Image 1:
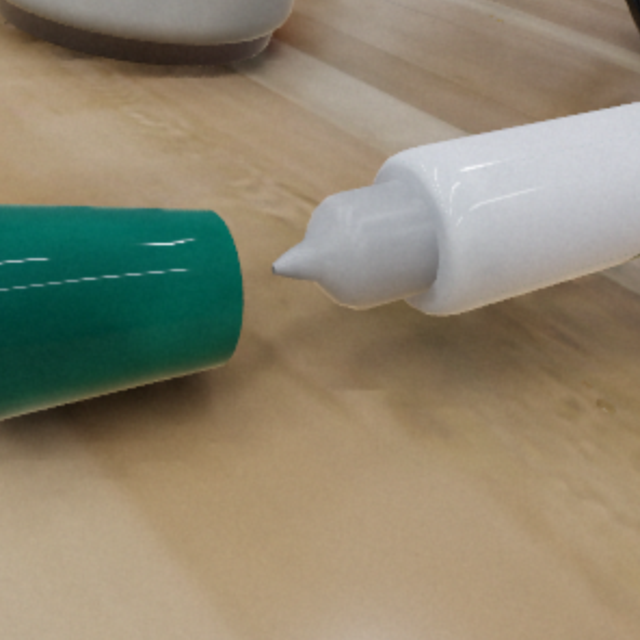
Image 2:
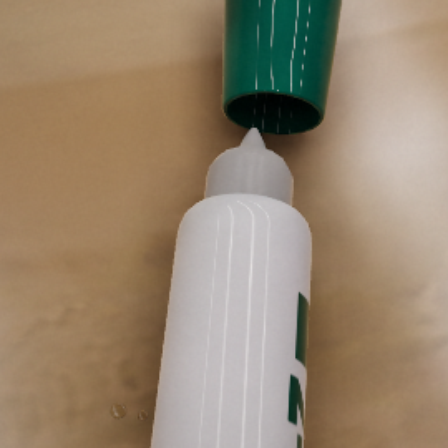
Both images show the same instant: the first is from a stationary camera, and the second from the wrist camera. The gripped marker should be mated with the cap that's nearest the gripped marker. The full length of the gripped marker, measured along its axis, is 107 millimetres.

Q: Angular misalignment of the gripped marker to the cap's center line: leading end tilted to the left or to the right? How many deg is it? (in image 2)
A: 1° left
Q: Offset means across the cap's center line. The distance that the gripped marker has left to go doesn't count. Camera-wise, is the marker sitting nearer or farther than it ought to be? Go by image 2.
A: nearer
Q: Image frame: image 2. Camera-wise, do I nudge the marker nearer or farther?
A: farther
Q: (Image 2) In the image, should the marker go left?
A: No
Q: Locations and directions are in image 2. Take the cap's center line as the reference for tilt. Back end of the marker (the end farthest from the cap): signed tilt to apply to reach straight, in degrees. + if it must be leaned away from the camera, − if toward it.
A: 10°
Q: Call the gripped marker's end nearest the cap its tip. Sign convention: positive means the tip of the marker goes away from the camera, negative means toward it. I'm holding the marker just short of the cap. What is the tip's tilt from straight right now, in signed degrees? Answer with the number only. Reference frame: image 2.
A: 10
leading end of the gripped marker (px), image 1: (273, 269)
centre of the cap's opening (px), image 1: (213, 286)
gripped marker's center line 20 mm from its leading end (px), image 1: (446, 226)
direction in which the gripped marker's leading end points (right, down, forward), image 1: [-0.91, 0.16, -0.38]
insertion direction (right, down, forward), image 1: [-0.89, 0.00, -0.46]
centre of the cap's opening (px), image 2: (273, 114)
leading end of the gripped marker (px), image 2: (254, 129)
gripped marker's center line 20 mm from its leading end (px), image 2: (243, 256)
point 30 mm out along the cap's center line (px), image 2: (256, 314)
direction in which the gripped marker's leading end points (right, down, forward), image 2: [0.02, -0.85, 0.53]
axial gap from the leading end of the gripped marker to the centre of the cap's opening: 4.5 mm
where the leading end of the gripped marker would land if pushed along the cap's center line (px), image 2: (256, 100)
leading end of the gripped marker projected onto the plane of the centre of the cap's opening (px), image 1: (230, 274)
